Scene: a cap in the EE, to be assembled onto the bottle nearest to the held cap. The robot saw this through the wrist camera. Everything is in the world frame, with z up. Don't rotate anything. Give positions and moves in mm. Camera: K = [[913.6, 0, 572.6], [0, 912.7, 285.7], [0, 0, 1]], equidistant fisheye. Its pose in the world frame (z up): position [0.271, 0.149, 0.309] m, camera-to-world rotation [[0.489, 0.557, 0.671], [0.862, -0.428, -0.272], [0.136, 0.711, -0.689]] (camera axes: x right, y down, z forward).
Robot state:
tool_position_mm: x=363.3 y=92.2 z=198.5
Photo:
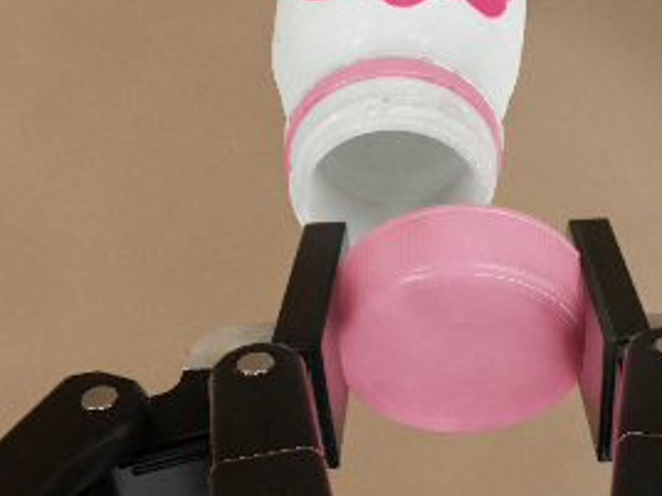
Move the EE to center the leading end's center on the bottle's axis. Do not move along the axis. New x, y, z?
x=356.4 y=83.6 z=198.5
